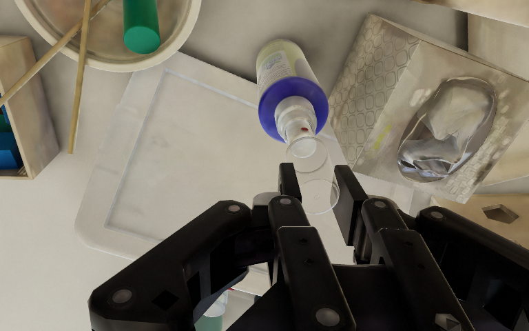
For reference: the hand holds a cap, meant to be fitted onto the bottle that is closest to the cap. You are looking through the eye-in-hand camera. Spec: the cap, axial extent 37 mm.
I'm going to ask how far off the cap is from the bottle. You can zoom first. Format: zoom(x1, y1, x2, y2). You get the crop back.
zoom(250, 120, 360, 230)
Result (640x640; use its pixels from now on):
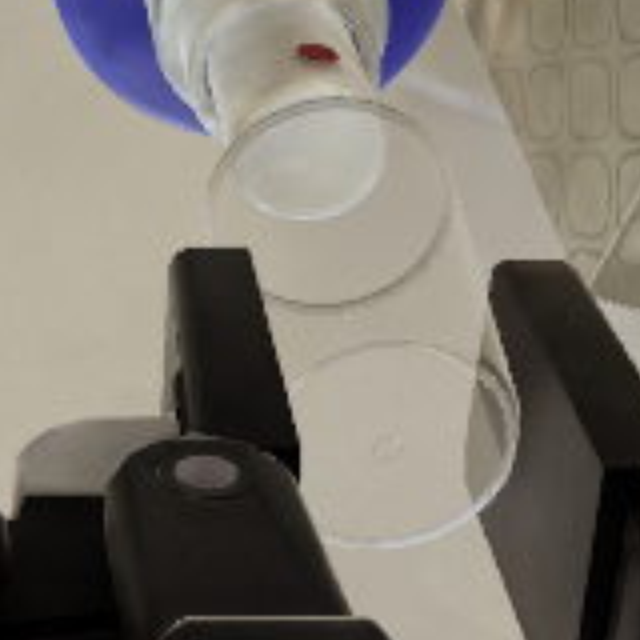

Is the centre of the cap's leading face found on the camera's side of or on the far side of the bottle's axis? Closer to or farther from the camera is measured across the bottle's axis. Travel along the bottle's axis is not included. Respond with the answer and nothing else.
Camera's side
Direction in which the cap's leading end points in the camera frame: [-0.02, -0.53, 0.85]
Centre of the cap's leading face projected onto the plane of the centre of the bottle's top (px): (304, 121)

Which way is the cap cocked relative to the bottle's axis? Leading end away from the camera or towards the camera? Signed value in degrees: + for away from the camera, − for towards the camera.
-2

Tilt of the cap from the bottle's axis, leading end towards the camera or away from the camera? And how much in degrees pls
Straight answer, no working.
Towards, 2°
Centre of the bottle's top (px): (310, 154)
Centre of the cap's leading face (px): (328, 207)
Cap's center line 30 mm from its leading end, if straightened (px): (379, 387)
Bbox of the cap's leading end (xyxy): [205, 96, 453, 310]
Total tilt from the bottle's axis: 2°
